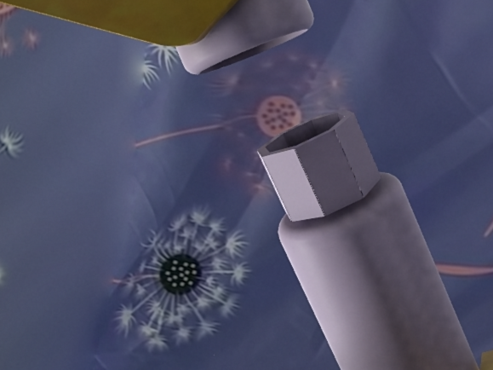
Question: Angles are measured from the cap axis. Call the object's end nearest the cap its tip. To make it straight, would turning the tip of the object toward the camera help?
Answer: No
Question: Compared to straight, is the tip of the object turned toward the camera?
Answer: Yes
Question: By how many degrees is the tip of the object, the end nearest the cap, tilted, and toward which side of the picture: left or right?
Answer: 1.5° to the left
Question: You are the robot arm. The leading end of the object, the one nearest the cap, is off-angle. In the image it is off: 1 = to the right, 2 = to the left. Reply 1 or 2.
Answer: 2
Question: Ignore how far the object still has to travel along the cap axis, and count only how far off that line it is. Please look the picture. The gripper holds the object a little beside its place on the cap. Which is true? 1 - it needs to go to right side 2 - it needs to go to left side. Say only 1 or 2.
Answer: 2
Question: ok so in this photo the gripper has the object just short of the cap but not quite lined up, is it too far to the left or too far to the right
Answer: too far to the right
